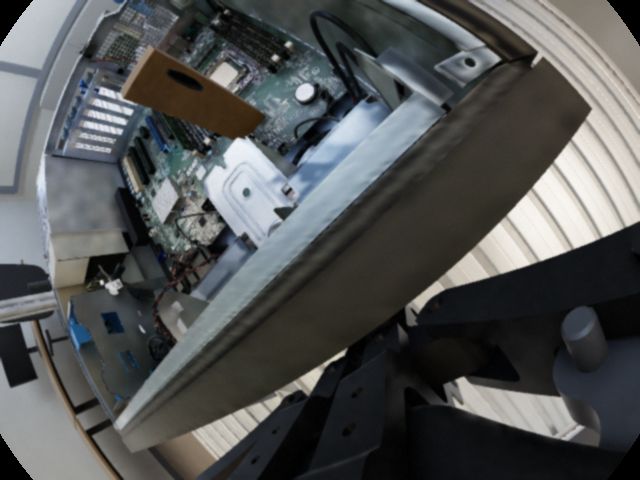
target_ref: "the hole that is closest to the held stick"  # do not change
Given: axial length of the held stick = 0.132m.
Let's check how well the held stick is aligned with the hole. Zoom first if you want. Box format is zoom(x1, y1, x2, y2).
zoom(140, 10, 380, 250)
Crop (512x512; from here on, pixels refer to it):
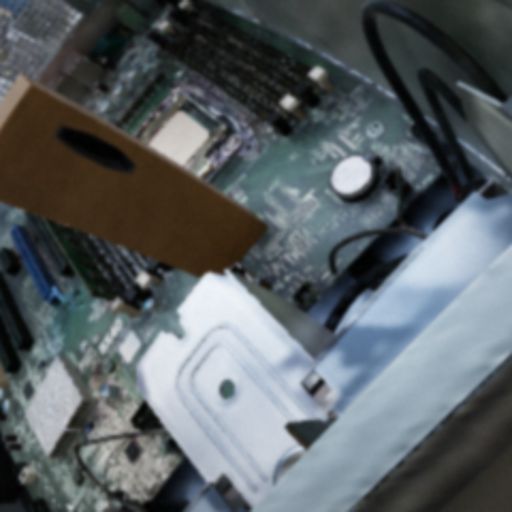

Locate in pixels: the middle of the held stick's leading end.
(314, 421)

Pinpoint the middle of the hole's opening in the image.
(97, 150)

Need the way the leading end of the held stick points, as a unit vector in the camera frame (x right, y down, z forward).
[-0.69, -0.72, 0.06]

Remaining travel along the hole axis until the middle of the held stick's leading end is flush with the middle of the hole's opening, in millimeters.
131 mm

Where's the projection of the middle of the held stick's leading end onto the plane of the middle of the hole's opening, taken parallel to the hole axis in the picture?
(89, 159)

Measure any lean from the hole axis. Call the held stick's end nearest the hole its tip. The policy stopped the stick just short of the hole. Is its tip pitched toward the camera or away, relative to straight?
Its tip is pitched toward the camera.

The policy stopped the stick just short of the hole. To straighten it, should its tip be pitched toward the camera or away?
Its tip should be pitched away from the camera.

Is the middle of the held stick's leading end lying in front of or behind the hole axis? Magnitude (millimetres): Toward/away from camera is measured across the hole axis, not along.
0 mm

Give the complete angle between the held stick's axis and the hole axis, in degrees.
7.6
